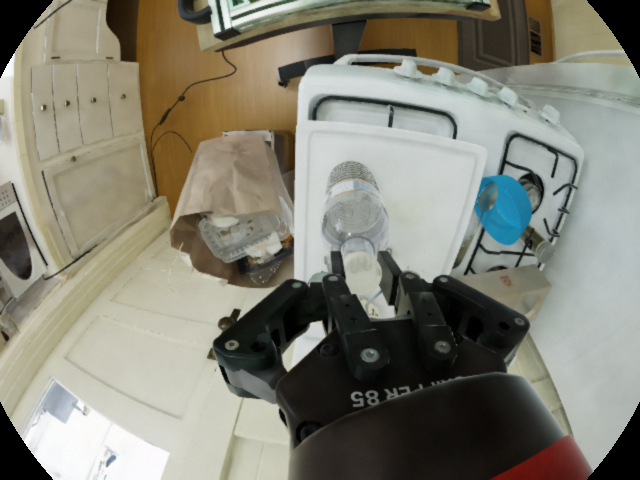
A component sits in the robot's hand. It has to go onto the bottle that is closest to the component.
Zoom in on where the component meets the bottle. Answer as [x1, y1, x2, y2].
[300, 220, 400, 320]
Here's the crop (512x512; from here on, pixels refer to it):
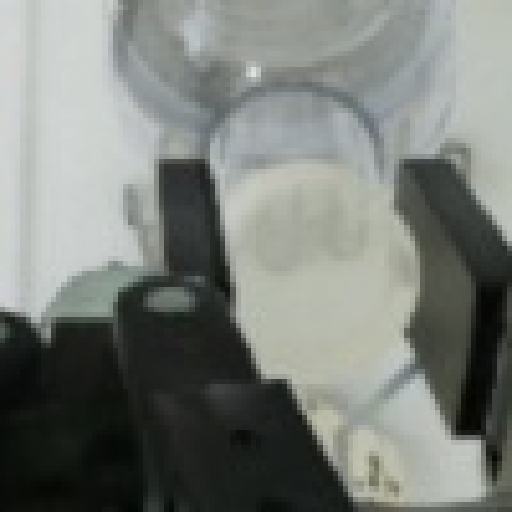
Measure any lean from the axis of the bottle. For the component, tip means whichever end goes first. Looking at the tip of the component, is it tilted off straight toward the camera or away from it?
Away
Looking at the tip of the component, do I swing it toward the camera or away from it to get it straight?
Toward
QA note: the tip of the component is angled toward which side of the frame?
Left
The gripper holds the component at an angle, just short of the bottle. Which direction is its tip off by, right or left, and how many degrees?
Left, 8 degrees
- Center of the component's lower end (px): (301, 261)
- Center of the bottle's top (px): (293, 206)
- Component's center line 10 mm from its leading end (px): (314, 279)
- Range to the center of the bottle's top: 18.1 cm
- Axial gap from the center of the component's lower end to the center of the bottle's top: 12 mm
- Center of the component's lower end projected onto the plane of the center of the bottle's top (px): (298, 207)
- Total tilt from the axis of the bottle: 25 deg
